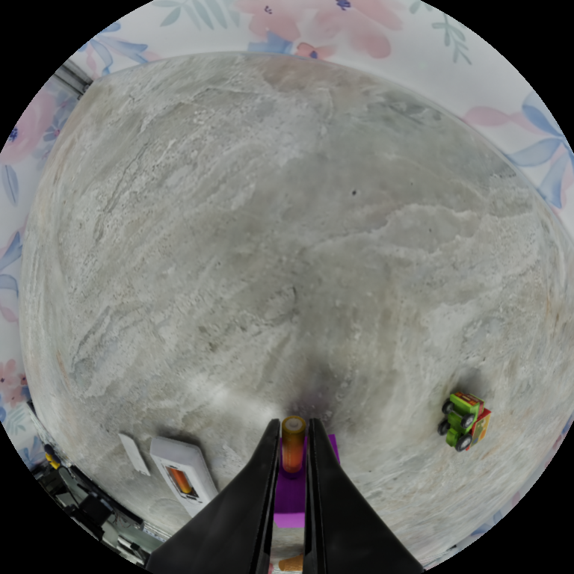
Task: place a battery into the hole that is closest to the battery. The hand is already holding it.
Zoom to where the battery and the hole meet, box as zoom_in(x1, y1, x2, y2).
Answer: zoom_in(250, 410, 350, 510)
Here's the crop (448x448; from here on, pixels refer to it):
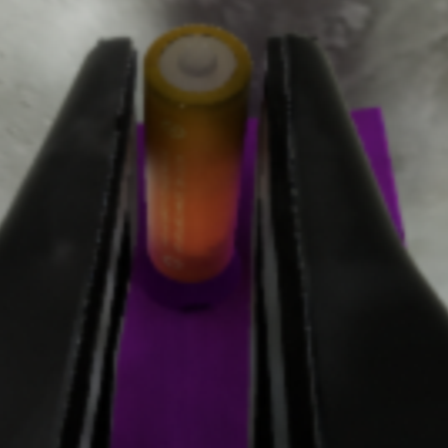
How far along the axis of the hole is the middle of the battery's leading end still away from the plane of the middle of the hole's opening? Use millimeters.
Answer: 1.6 mm
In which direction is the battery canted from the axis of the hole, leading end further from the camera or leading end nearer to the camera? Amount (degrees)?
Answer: 1.4° further
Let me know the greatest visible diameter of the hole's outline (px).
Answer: 105
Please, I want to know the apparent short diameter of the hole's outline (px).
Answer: 84
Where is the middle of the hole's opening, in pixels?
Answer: (189, 269)
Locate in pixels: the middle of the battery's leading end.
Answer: (190, 250)
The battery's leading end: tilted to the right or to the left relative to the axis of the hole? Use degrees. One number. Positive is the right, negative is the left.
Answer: -3.6
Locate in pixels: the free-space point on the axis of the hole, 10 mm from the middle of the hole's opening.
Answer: (184, 235)
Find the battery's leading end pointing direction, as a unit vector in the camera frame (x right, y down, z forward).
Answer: [0.00, 0.96, 0.29]
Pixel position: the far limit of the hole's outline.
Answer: (184, 228)
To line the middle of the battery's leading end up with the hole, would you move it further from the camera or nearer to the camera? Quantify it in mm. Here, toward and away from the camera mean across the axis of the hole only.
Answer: 2.0 mm nearer
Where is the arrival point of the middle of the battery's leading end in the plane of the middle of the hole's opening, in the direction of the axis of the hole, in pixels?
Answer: (191, 256)
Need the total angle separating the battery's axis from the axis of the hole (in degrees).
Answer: 3.9
